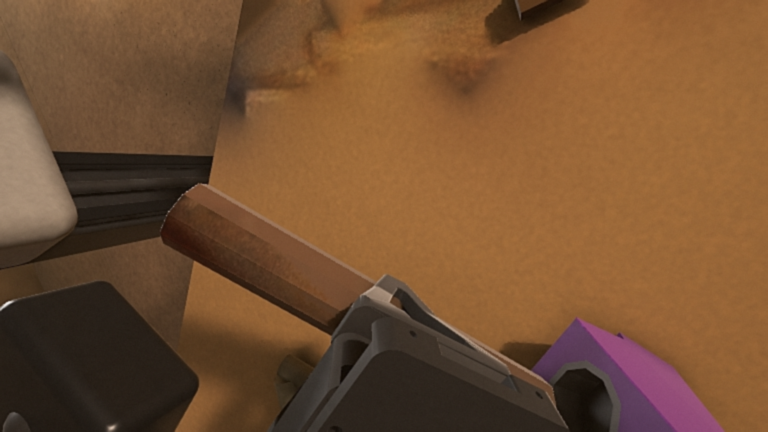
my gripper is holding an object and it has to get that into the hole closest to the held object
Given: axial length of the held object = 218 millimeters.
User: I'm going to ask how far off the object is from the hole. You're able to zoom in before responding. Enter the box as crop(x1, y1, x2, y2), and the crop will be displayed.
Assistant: crop(430, 242, 620, 432)
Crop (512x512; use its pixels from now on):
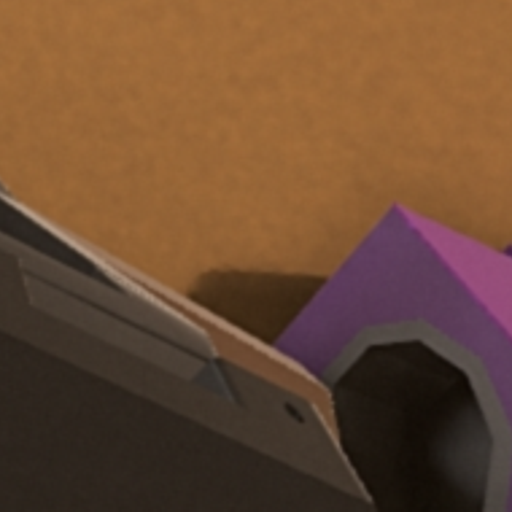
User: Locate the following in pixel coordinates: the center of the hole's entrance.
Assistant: (401, 440)
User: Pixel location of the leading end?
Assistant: (276, 448)
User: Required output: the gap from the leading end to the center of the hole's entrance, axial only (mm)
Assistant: 5 mm
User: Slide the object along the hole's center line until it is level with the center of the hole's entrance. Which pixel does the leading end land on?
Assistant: (294, 455)
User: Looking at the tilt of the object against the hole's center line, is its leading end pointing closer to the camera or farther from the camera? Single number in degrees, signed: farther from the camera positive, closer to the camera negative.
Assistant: -4
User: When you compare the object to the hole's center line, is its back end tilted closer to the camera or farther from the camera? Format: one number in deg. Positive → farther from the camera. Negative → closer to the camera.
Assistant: 4
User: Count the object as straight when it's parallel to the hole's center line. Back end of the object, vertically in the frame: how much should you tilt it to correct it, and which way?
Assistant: 7°, down
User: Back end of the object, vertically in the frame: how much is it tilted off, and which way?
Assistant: 7°, up
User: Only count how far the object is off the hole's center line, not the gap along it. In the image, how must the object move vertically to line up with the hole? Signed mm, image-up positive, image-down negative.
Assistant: +10 mm
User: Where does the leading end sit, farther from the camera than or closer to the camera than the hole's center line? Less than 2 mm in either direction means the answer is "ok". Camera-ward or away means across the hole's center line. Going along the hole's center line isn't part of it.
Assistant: Farther
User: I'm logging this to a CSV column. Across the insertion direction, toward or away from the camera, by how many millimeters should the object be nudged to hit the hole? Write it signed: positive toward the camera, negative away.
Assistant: 25
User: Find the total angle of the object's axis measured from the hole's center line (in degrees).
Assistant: 8 degrees
